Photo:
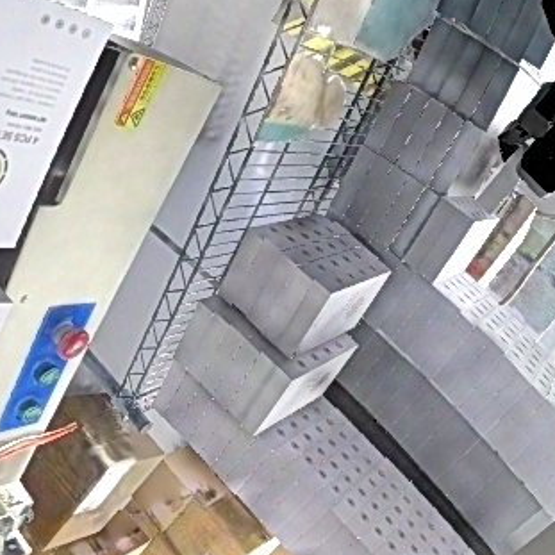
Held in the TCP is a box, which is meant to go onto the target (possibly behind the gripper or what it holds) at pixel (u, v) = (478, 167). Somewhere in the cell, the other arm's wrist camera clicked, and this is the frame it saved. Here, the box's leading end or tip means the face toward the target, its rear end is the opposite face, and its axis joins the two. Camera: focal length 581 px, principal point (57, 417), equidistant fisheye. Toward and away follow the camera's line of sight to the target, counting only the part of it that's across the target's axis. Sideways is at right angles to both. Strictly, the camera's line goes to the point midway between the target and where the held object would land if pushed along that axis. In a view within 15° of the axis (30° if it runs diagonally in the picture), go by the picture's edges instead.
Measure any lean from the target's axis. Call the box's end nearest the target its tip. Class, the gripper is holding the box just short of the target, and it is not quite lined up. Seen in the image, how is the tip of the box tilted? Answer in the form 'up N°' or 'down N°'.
up 7°
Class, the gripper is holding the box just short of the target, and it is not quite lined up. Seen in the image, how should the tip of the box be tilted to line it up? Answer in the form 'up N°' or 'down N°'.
down 7°
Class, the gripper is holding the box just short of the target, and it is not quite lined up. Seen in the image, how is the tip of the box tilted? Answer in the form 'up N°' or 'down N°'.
up 7°
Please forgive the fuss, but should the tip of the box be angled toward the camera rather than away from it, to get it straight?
No
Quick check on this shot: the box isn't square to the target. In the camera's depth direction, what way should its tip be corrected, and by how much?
Away from the camera, 12°
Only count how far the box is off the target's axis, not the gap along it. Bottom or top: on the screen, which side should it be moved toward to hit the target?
bottom
